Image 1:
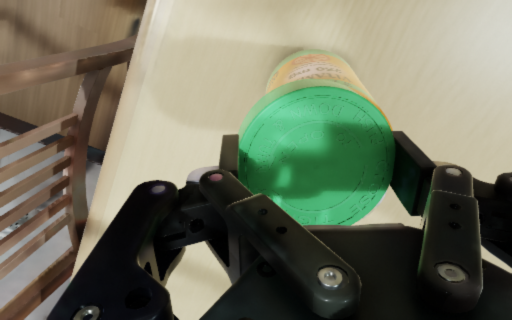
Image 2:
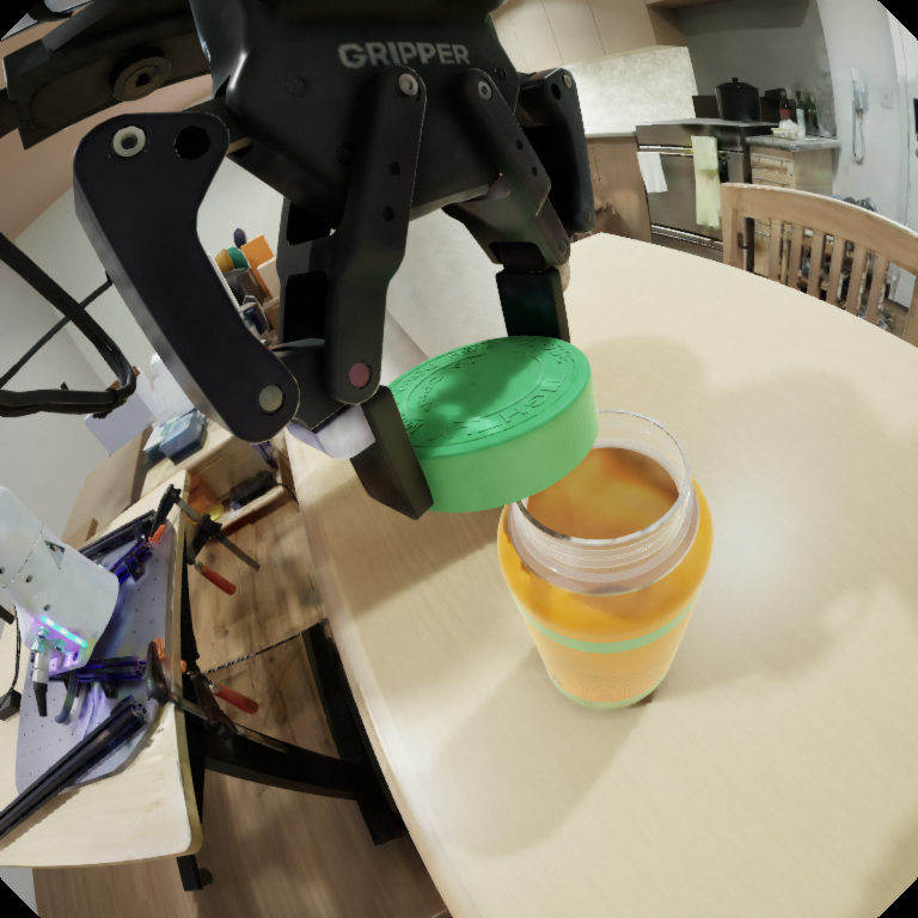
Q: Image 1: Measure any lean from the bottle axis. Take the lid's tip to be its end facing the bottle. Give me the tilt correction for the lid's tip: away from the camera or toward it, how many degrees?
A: Toward the camera, 2.9°

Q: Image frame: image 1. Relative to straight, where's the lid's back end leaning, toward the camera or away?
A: It's leaning toward the camera.

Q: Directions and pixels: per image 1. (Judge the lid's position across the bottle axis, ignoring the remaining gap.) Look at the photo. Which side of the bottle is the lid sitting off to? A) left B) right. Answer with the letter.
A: A

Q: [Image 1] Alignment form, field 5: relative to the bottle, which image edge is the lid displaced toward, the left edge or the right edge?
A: Left edge

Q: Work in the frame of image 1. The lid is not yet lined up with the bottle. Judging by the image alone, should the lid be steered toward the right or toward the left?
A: Toward the right

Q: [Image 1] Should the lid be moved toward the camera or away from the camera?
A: away from the camera

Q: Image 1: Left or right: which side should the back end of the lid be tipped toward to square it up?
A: Left

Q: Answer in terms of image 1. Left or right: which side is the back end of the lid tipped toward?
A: Right
